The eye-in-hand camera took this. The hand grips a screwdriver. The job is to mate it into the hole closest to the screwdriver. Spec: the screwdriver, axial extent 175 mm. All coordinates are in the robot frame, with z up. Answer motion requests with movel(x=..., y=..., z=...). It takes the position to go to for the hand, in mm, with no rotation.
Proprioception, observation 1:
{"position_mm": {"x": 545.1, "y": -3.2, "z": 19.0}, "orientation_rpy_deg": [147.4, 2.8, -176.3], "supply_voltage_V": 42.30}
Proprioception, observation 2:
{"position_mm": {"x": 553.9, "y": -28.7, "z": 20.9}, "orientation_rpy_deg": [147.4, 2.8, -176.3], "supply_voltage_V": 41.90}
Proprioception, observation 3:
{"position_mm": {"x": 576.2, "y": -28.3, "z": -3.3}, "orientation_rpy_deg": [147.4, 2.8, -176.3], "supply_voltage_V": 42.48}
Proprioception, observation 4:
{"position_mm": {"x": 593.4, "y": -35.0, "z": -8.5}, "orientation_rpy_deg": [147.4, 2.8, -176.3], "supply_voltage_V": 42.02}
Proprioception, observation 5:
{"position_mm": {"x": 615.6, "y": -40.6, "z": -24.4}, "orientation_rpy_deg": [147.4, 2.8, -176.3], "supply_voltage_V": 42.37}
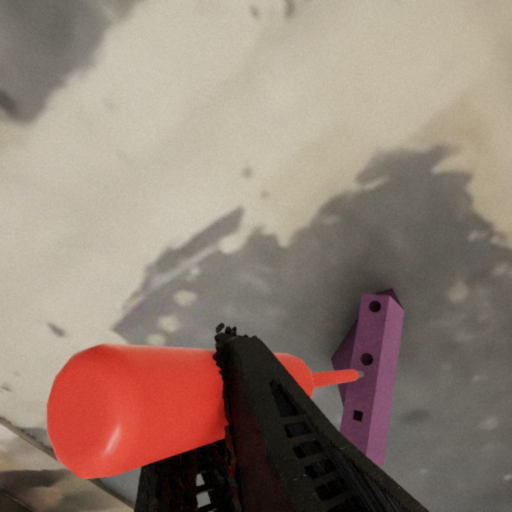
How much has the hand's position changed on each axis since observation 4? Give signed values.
{"x": 22.2, "y": -5.6, "z": -15.9}
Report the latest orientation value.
[147.4, 2.8, -176.3]
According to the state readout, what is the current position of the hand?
{"x": 615.6, "y": -40.6, "z": -24.4}
